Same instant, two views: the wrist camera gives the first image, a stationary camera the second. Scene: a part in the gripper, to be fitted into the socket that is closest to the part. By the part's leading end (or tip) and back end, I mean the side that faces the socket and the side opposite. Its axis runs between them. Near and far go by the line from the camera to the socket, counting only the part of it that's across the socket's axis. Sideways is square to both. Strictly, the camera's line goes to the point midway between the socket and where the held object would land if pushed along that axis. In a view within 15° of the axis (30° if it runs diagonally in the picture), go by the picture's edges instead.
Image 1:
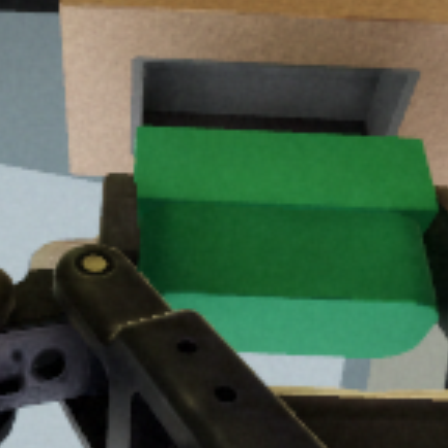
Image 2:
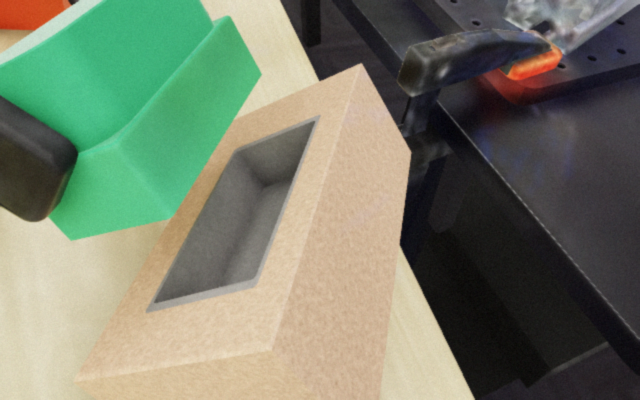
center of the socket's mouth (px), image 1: (266, 115)
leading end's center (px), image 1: (268, 173)
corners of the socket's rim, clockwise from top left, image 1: (143, 61), (409, 73), (375, 163), (139, 152)
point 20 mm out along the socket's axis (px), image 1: (272, 173)
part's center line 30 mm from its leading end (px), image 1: (278, 288)
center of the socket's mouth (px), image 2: (243, 202)
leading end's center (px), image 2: (177, 147)
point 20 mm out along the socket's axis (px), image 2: (199, 148)
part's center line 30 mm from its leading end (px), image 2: (104, 44)
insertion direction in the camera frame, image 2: [0.50, 0.71, 0.50]
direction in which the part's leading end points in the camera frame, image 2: [0.41, 0.74, 0.53]
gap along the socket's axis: 23.5 mm
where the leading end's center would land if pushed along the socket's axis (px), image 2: (230, 209)
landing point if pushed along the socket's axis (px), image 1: (261, 104)
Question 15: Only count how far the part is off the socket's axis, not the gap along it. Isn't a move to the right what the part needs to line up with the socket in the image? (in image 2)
Yes
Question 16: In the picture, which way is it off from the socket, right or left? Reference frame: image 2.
left
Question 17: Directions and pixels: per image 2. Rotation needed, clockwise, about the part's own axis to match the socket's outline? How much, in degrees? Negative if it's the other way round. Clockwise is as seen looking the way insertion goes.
0
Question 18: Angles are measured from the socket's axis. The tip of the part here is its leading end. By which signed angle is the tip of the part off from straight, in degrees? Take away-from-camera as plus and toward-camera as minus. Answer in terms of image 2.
+3°
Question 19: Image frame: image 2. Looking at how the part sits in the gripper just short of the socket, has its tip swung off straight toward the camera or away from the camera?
Its tip has swung 3° away from the camera.
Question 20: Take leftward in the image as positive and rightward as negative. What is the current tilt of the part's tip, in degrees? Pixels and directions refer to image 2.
5°
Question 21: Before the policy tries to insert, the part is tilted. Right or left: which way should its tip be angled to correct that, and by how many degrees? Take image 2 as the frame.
Right, 5 degrees
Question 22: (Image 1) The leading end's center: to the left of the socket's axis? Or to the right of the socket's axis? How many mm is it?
left, 0.9 mm
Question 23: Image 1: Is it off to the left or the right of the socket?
left
